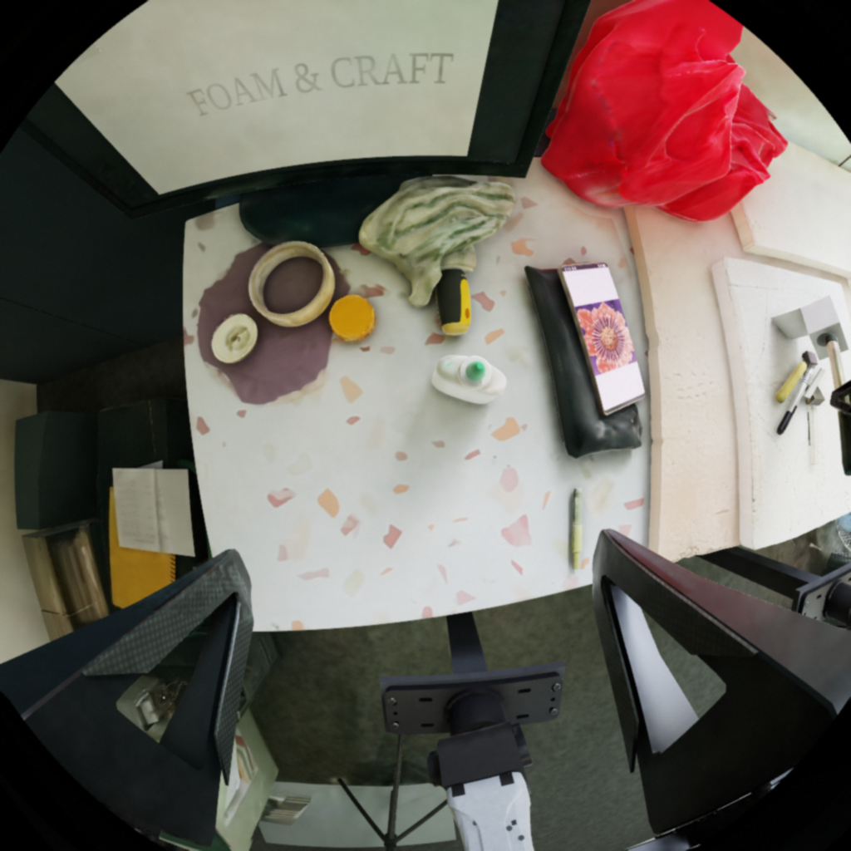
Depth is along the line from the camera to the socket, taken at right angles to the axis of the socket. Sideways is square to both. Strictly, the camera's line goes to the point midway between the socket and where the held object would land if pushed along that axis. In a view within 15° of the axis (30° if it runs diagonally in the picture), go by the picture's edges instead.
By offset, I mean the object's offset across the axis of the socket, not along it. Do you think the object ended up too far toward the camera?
Yes
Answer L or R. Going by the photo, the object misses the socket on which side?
R
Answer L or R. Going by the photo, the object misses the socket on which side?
R
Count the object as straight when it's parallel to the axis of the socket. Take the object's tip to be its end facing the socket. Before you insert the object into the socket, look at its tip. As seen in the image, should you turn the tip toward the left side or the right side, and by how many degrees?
The left side, 3.6 degrees
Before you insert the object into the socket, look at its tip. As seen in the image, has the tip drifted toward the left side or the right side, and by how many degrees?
The right side, 3.6 degrees
